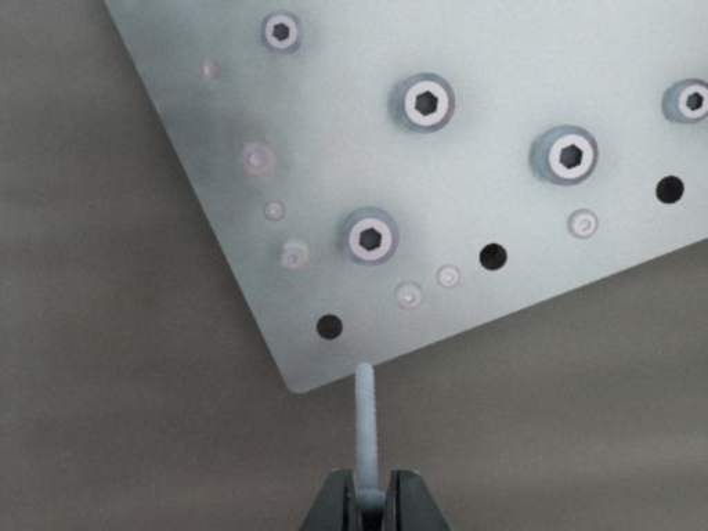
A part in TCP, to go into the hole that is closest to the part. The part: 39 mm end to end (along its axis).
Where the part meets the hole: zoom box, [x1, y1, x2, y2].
[220, 261, 490, 531]
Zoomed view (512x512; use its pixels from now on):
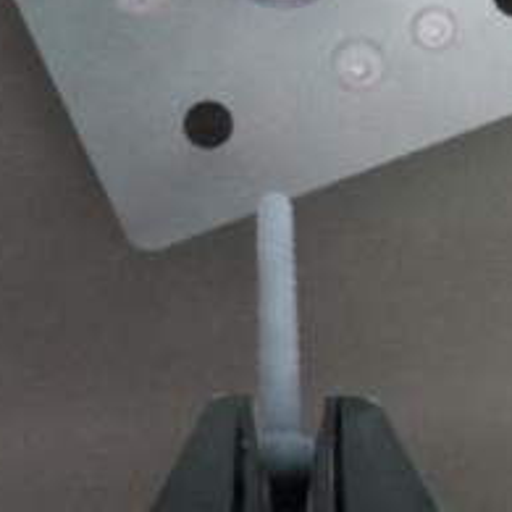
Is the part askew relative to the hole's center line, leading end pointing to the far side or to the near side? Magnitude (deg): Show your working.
Leading end at (274, 204)
30 mm back along its center line: (280, 426)
If it were straight, that would be at (285, 350)
The difference has a component of 81.0 px to the far side
At about 11.79 px/mm, that's 81.0 / 11.79 = 6.9 mm
Its back end leans asin(6.9 / 30) = 13° that way, so its leading end points to the near side
So: Near side, 13°
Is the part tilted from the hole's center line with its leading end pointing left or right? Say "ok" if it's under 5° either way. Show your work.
Leading end at (274, 204)
30 mm back along its center line: (280, 426)
If it were straight, that would be at (285, 350)
The difference has a component of 4.0 px left
At about 12.97 px/mm, that's 4.0 / 12.97 = 0.3 mm
Its back end leans asin(0.3 / 30) = 1° that way, so its leading end points right
So: ok
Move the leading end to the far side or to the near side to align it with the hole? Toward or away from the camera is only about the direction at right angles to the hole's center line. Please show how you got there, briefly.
Leading end at (274, 204), hole at (208, 125)
Gap along the axis ≈ 27.5 mm
Pushed straight in, it lands at (267, 117)
Its miss has a component of 6.8 px to the near side
Scale that way ≈ 8.04 px/mm
Offset = 6.8 / 8.04 = 0.8 mm
So: Far side
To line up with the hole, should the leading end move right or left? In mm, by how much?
Left, 7.1 mm
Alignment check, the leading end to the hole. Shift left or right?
Left
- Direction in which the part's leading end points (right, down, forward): [0.00, -0.44, 0.90]
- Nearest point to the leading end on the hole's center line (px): (202, 212)
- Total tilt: 13°
